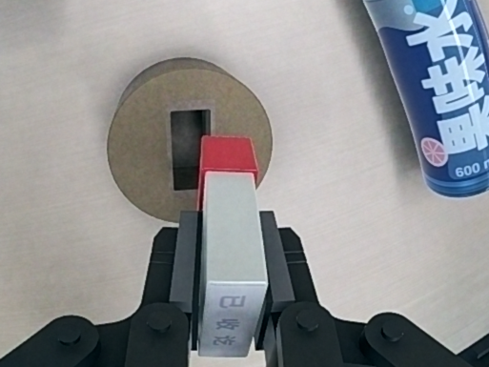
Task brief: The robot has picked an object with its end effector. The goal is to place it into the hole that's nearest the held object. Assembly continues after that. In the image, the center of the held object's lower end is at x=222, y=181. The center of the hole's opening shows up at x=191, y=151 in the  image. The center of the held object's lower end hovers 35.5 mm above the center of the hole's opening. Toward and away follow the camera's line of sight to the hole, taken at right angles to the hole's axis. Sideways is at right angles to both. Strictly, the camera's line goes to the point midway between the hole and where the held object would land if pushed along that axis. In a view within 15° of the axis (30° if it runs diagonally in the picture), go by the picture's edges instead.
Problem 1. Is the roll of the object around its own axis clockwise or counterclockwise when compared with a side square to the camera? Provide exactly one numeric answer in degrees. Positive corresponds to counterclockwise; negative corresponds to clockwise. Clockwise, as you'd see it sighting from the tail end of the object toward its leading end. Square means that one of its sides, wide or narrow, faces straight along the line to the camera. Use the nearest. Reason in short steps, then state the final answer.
Across its leading end, its midline runs from x=199, y=180 to x=245, y=182
Square to the camera, that would run from x=199, y=183 to x=245, y=180
So it's rolled about 8° clockwise
Final answer: -8
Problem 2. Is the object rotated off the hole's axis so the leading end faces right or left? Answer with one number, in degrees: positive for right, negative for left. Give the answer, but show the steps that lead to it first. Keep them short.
Leading end at x=222, y=181
50 mm back along its center line: x=227, y=282
If it were straight, that would be at x=256, y=258
The difference has a component of 35.5 px left
At about 3.83 px/mm, that's 35.5 / 3.83 = 9.3 mm
Its tail end leans asin(9.3 / 50) = 11° that way, so its leading end points right
Final answer: +11
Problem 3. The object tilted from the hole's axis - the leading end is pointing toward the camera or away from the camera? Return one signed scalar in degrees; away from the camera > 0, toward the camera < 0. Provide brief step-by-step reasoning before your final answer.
Leading end at x=222, y=181
50 mm back along its center line: x=227, y=282
If it were straight, that would be at x=256, y=258
The difference has a component of 14.7 px away from the camera
At about 2.82 px/mm, that's 14.7 / 2.82 = 5.2 mm
Its tail end leans asin(5.2 / 50) = 6° that way, so its leading end points toward the camera
Final answer: -6
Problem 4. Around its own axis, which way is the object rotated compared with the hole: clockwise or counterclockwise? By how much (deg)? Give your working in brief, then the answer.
Across its leading end, its midline runs from x=199, y=180 to x=245, y=182
Matched to the hole, that would run from x=199, y=182 to x=245, y=181
So it's rolled about 4° clockwise
Final answer: 4 deg clockwise
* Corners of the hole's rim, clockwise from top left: x=170, y=111, x=210, y=108, x=211, y=188, x=173, y=190
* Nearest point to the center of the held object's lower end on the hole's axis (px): x=201, y=183
